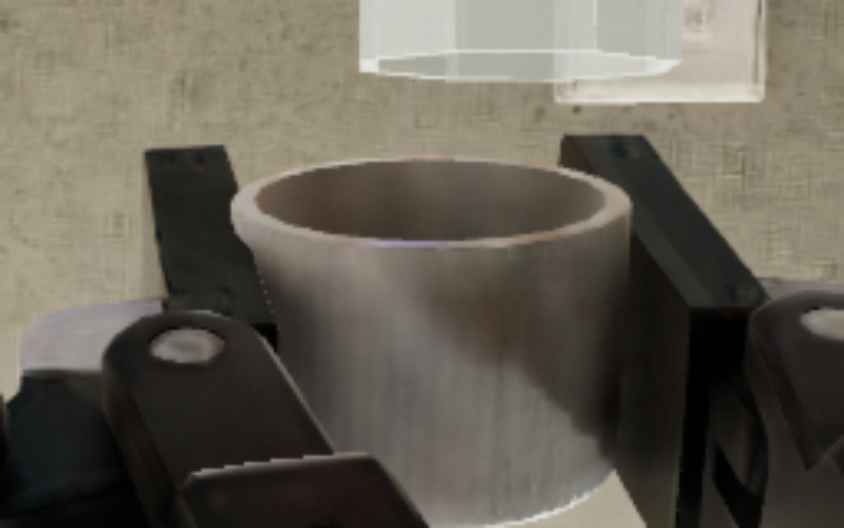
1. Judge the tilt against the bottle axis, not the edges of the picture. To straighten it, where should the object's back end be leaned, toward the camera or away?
It should be leaned toward the camera.
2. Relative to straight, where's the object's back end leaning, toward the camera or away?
It's leaning away from the camera.
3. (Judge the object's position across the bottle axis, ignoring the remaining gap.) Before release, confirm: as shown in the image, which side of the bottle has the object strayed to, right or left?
Left
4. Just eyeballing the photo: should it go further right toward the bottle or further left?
It should go further right.
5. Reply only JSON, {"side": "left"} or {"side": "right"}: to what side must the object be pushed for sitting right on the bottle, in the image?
{"side": "right"}
